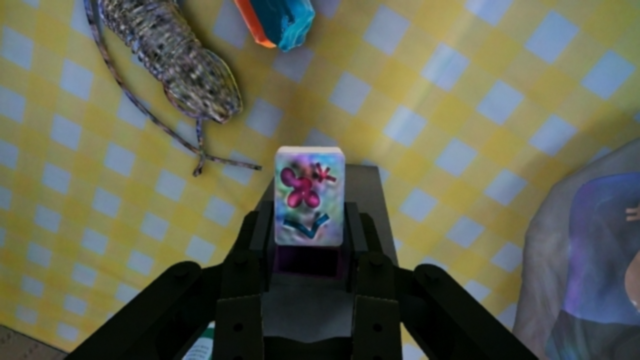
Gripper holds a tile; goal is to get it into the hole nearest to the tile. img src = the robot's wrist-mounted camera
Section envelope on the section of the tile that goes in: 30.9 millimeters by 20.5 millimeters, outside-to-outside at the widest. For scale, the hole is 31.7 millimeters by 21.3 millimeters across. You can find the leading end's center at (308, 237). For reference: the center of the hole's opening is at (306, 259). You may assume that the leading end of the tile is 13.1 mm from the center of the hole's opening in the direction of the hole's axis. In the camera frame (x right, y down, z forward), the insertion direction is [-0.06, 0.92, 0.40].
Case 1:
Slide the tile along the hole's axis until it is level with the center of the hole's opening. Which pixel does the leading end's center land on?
(307, 260)
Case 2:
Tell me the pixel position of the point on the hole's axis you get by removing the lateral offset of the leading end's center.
(307, 237)
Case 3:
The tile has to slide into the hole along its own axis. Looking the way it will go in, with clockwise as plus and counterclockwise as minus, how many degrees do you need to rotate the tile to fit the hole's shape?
+7°
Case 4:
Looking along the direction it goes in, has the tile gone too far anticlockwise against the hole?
Yes
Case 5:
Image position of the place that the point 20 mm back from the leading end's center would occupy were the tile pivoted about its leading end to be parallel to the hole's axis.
(310, 200)
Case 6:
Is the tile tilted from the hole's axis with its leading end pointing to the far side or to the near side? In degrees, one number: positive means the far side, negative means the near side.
-10
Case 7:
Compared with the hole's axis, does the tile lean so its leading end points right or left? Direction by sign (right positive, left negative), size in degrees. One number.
+1
